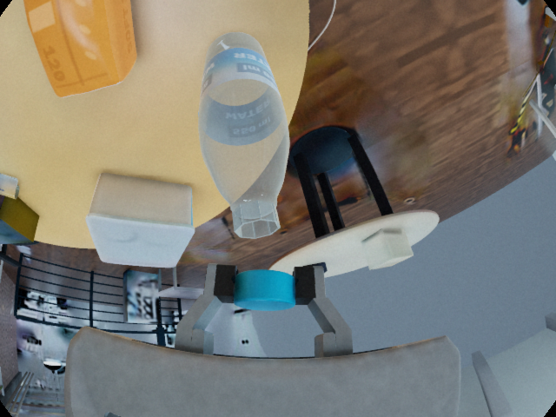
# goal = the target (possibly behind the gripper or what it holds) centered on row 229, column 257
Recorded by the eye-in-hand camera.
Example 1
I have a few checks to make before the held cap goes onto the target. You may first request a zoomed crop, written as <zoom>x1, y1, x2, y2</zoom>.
<zoom>170, 180, 320, 330</zoom>
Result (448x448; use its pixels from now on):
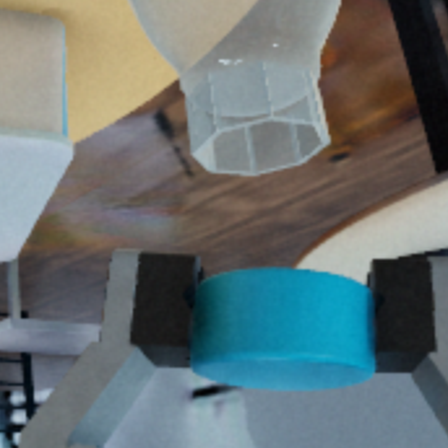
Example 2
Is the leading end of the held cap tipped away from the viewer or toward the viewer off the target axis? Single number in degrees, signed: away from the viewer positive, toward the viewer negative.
6
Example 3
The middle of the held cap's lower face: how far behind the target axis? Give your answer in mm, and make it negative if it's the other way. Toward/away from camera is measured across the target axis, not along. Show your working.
Leading end at (284, 293), target at (262, 148)
Gap along the axis ≈ 26.3 mm
Pushed straight on, it lands at (261, 157)
Its miss has a component of 8.8 px away from the viewer
Scale that way ≈ 2.13 px/mm
Offset = 8.8 / 2.13 = 4.1 mm
Answer: 4.1
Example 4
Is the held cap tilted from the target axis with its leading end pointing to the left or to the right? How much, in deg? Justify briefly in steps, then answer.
Leading end at (284, 293)
10 mm back along its center line: (283, 349)
If it were straight, that would be at (294, 349)
The difference has a component of 11.5 px to the left
At about 5.91 px/mm, that's 11.5 / 5.91 = 1.9 mm
Its back end leans asin(1.9 / 10) = 11° that way, so its leading end points to the right
Answer: Right, 11°
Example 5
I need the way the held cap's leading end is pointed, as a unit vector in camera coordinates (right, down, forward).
[0.01, -0.83, 0.56]
